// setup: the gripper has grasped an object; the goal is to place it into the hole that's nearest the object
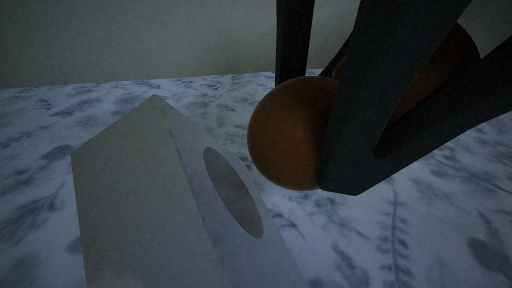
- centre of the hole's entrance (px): (235, 190)
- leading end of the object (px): (253, 163)
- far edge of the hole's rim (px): (244, 183)
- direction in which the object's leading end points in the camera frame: [-0.86, 0.50, 0.08]
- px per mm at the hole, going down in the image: 2.9
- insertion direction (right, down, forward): [-0.83, 0.54, 0.11]
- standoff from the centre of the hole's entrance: 11 mm
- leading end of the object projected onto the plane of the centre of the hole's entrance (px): (225, 182)
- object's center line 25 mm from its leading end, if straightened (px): (319, 121)
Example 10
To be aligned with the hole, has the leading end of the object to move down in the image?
yes
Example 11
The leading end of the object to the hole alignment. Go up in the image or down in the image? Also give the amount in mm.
down, 4 mm
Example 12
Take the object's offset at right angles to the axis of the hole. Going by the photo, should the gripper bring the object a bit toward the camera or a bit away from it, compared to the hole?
A bit away from the camera, 5 mm.
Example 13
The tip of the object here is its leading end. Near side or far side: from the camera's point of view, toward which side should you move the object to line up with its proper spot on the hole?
Far side
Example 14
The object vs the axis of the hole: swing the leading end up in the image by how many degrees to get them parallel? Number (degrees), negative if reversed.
-2.7
